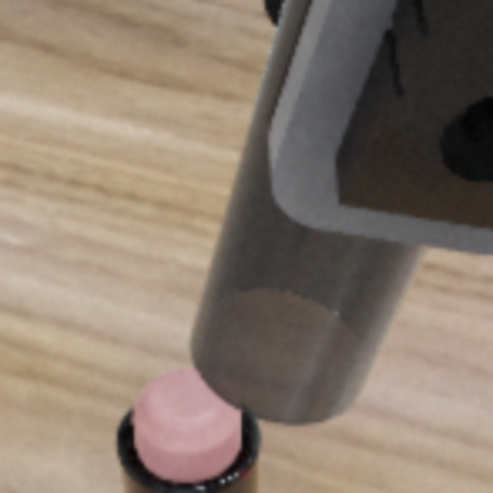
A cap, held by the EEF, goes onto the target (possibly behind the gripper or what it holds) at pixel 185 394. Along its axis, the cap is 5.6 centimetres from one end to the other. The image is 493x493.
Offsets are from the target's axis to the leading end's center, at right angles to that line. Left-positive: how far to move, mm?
9.7 mm

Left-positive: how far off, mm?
-9.7 mm

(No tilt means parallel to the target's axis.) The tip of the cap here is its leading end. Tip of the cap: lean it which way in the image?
Right

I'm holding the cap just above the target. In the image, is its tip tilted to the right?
No

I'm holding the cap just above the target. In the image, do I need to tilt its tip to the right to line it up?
Yes
